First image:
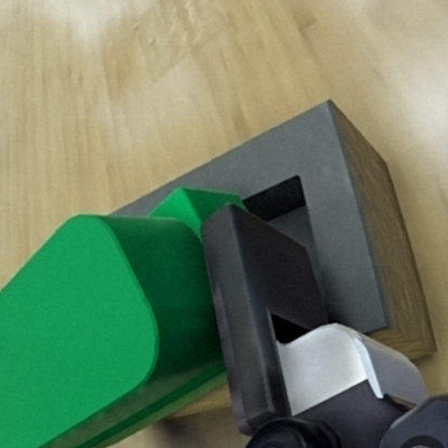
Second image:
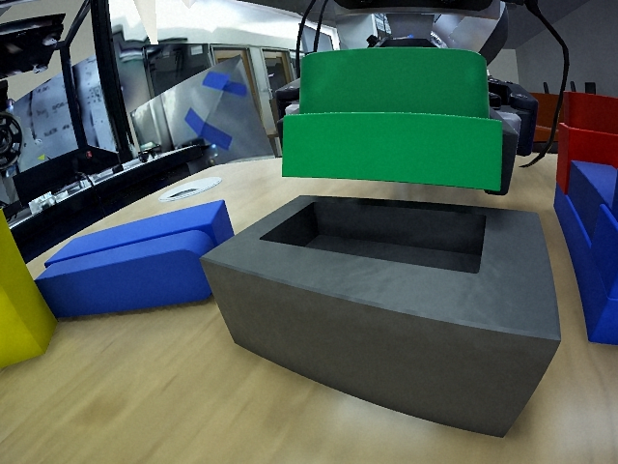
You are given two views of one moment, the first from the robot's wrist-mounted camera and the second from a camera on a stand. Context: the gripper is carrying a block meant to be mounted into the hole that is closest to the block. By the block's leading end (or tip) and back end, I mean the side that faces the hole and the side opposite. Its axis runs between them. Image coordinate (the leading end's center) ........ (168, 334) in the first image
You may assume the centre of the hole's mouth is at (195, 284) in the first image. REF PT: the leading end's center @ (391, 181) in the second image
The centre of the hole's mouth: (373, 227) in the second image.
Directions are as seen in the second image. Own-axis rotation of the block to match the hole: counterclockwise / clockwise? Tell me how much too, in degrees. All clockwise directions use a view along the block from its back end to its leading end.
13° clockwise
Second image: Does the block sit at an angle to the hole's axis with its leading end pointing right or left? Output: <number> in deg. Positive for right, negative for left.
-8
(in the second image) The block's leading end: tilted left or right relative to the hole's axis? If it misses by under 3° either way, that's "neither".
left
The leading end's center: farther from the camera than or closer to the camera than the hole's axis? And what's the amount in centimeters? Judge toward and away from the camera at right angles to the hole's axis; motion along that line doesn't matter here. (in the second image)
1.2 cm farther
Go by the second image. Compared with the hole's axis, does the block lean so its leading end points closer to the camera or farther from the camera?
closer
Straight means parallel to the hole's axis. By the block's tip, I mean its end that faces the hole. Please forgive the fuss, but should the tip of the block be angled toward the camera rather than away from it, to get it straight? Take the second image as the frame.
No
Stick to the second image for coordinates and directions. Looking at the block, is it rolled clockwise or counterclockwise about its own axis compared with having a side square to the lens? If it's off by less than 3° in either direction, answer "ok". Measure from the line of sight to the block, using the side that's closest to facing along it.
clockwise
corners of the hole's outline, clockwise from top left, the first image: (101, 265), (299, 173), (328, 310), (106, 376)
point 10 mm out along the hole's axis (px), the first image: (168, 274)
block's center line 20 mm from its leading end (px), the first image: (104, 348)
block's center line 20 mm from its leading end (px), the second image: (393, 119)
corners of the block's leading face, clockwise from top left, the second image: (280, 176), (316, 177), (478, 188), (501, 191)
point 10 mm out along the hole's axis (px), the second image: (370, 195)
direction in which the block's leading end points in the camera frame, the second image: [-0.03, 0.98, 0.19]
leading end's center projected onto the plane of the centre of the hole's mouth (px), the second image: (394, 209)
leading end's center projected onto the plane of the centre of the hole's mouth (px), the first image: (195, 341)
